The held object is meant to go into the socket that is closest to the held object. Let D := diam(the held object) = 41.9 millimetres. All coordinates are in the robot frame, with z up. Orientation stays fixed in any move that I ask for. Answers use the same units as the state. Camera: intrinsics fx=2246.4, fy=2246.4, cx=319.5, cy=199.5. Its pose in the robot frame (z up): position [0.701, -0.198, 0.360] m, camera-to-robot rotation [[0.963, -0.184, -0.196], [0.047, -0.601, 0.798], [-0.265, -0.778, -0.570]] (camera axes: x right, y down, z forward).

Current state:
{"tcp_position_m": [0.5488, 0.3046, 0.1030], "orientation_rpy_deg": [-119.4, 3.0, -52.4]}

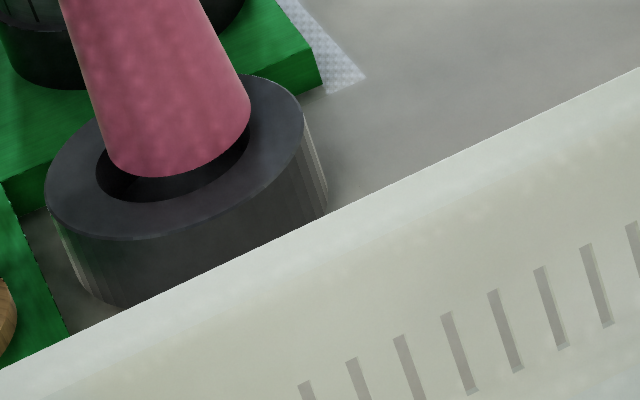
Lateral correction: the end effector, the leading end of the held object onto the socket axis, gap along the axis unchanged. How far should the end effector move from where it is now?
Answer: [-0.0034, -0.0029, 0.0000]
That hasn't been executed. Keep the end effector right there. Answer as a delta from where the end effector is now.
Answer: [0.0000, 0.0000, 0.0000]
